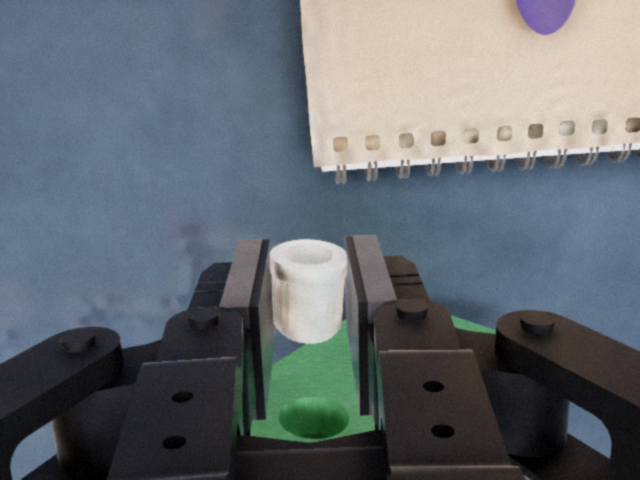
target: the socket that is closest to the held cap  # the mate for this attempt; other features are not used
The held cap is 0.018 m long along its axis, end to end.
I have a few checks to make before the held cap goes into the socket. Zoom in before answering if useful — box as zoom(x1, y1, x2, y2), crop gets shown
zoom(160, 130, 510, 480)
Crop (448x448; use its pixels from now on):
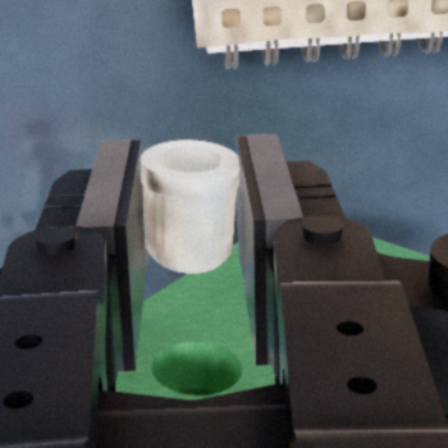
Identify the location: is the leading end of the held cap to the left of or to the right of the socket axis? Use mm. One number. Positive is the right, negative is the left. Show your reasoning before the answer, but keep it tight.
Leading end at (189, 256), socket at (196, 367)
Gap along the axis ≈ 23.8 mm
Pushed straight in, it lands at (187, 375)
Its miss has a component of 9.5 px to the left
Scale that way ≈ 5.63 px/mm
Offset = 9.5 / 5.63 = 1.7 mm
=> -1.7
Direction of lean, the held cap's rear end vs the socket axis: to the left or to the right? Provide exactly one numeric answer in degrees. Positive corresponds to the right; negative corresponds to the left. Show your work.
Leading end at (189, 256)
10 mm back along its center line: (190, 202)
If it were straight, that would be at (189, 202)
The difference has a component of 0.9 px to the right
At about 6.14 px/mm, that's 0.9 / 6.14 = 0.1 mm
Its rear end leans asin(0.1 / 10) = 1° that way, so its leading end points to the left
=> 1
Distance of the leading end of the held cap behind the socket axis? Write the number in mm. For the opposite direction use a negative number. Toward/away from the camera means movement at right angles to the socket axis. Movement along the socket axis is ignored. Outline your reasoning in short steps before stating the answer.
Leading end at (189, 256), socket at (196, 367)
Gap along the axis ≈ 23.8 mm
Pushed straight in, it lands at (187, 375)
Its miss has a component of 8.2 px toward the viewer
Scale that way ≈ 3.38 px/mm
Offset = 8.2 / 3.38 = 2.4 mm
=> -2.4
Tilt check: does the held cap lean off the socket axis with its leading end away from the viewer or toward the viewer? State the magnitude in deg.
0°
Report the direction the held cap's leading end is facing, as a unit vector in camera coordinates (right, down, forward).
[-0.03, 0.93, 0.38]
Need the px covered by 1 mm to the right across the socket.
5.6
